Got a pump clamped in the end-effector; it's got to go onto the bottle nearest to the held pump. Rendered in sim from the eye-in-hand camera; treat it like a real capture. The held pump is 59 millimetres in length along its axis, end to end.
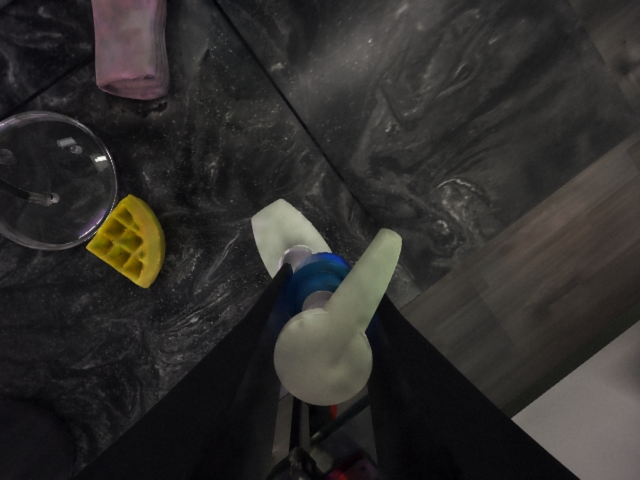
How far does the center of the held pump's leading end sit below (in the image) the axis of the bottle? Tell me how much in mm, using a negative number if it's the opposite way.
1.8
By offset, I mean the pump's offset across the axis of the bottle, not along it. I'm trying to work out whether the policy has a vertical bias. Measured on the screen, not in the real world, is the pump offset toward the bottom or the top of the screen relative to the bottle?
Bottom
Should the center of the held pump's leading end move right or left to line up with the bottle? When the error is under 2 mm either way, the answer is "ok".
left
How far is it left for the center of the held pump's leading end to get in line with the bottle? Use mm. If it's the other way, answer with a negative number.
13.4
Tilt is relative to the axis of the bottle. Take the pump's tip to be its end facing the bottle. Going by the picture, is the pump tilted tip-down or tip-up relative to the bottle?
tip-up
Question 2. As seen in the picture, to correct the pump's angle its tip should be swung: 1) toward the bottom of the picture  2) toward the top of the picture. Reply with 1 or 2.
1
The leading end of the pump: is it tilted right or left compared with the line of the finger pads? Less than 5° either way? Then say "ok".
ok
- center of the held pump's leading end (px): [323, 282]
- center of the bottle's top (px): [299, 267]
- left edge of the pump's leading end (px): [292, 282]
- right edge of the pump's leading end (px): [355, 282]
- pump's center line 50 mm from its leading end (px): [323, 338]
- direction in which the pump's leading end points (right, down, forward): [0.02, -0.10, 0.99]
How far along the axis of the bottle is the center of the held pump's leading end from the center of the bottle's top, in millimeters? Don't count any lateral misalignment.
Can't tell exactly when looking along the axis: roughly 27 to 42 mm. A side view would help.
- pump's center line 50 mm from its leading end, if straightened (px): [336, 328]
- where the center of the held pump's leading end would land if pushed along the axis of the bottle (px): [320, 269]
